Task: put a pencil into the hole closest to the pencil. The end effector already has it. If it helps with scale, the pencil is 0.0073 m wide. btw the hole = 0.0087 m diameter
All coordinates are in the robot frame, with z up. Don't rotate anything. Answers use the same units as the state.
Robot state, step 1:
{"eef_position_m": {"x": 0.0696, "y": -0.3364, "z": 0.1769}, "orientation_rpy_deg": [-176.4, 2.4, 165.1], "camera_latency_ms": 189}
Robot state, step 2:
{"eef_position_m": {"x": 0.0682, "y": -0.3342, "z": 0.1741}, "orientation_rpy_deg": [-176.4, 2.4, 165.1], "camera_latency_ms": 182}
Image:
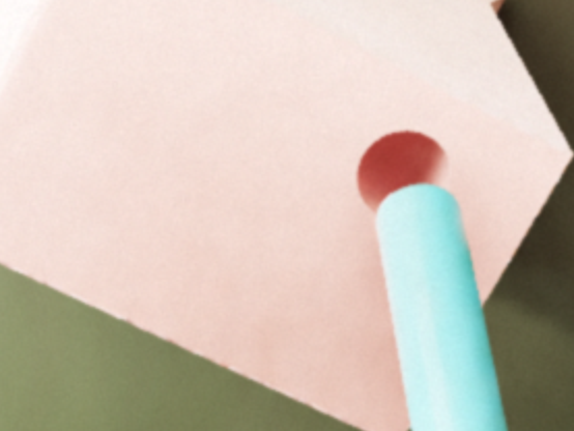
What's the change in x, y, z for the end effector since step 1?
{"x": -0.0014, "y": 0.0022, "z": -0.0028}
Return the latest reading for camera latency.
182 ms
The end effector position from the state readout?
{"x": 0.0682, "y": -0.3342, "z": 0.1741}
